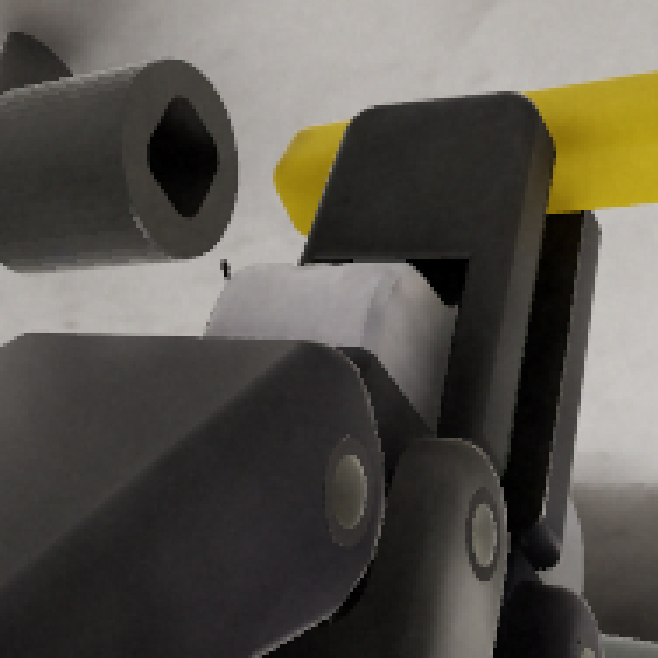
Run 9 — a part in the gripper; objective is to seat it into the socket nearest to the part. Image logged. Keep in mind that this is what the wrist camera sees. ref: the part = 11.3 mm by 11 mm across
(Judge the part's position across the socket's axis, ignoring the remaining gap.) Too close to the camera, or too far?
Too close.

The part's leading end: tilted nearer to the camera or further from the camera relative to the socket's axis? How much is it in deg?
0°

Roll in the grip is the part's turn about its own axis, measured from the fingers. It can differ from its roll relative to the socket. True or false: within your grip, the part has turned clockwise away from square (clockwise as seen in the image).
True

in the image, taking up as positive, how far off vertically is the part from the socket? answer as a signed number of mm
-5.2 mm

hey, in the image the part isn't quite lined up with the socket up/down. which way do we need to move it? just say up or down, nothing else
up
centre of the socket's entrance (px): (184, 156)
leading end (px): (292, 184)
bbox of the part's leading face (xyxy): [260, 124, 321, 246]
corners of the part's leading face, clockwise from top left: (290, 124), (321, 190), (294, 246), (260, 176)
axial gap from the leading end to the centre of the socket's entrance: 1.69 cm
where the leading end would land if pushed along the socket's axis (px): (179, 198)
